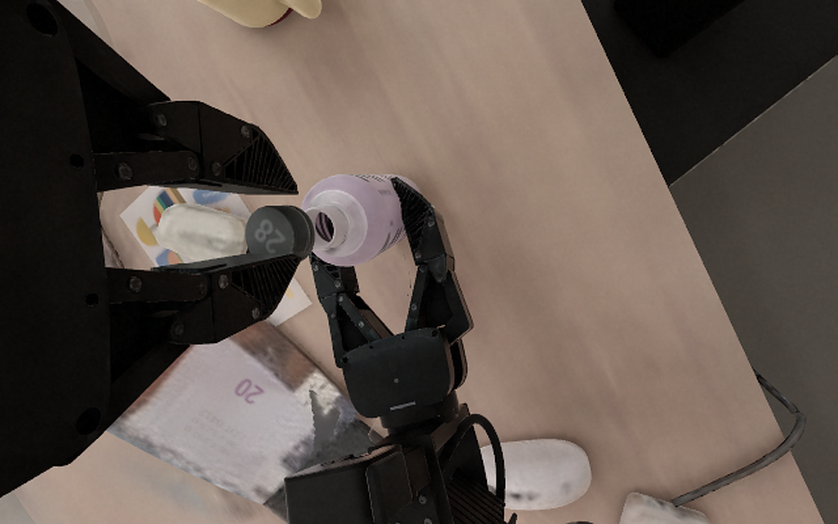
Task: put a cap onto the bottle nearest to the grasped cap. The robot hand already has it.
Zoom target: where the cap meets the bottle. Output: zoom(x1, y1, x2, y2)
zoom(220, 170, 360, 310)
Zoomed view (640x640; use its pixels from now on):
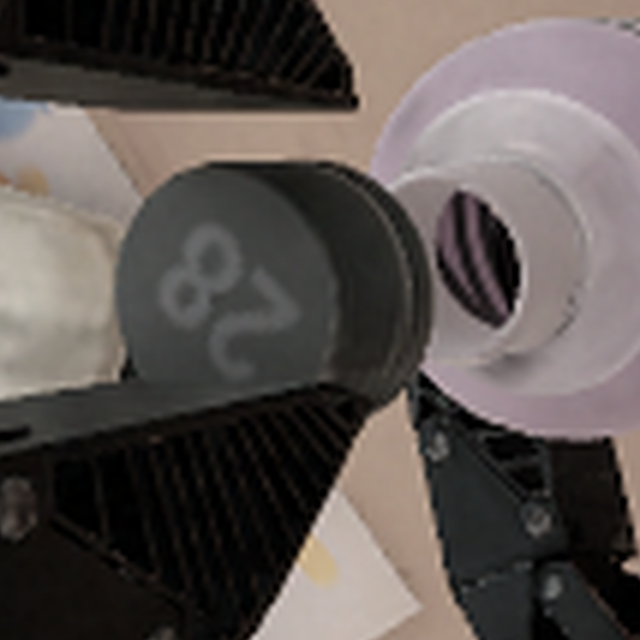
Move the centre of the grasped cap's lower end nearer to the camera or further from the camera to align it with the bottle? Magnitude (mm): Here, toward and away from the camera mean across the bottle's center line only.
Nearer, 4 mm
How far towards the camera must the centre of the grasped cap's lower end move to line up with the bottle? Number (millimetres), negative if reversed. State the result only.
4
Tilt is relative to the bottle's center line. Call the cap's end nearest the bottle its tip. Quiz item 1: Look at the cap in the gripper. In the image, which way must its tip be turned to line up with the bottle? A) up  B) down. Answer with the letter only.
A
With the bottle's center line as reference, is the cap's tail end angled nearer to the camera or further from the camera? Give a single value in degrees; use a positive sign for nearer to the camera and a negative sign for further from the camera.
-3.8
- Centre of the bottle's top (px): (440, 270)
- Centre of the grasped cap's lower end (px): (322, 294)
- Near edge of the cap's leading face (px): (433, 261)
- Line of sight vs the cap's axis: 36.3 degrees
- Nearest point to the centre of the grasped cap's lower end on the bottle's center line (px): (357, 294)
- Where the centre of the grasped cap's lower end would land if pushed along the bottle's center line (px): (408, 270)
